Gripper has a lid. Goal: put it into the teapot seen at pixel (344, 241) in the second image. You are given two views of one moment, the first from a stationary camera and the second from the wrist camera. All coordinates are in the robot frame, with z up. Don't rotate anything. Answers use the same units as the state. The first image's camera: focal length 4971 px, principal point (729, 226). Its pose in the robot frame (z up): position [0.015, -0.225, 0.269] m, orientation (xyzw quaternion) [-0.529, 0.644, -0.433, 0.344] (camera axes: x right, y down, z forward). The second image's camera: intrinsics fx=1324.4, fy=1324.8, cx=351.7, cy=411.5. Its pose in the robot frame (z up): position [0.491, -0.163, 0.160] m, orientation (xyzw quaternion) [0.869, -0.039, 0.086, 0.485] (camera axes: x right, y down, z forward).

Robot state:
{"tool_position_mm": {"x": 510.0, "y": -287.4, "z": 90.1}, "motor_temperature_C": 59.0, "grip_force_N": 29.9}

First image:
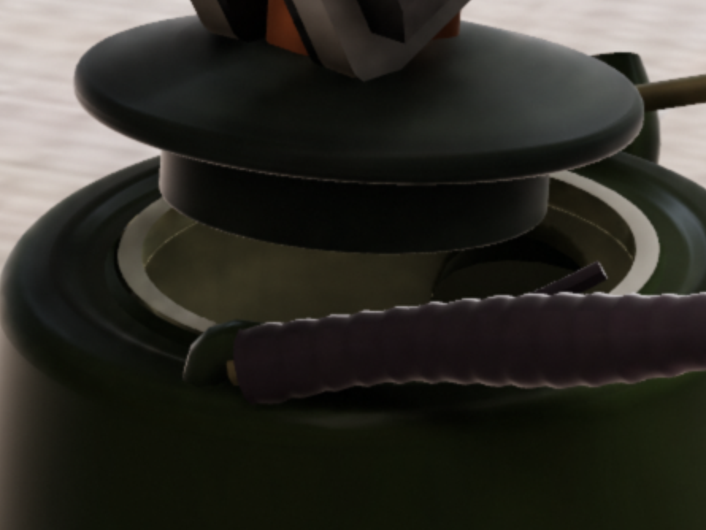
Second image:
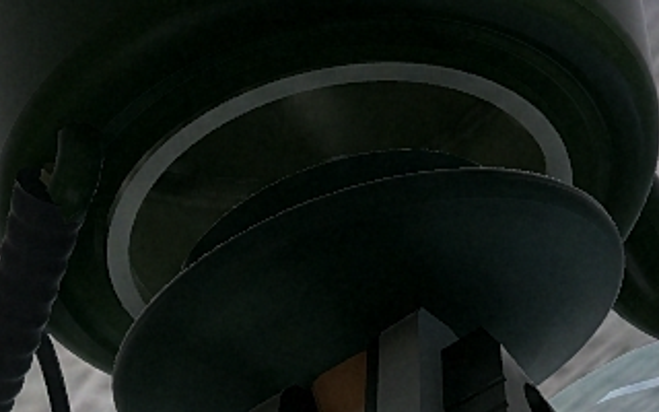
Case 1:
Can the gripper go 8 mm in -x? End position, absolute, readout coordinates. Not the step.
{"x": 502.0, "y": -287.4, "z": 90.1}
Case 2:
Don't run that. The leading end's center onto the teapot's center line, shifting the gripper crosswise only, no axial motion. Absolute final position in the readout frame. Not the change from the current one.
{"x": 511.1, "y": -291.4, "z": 90.1}
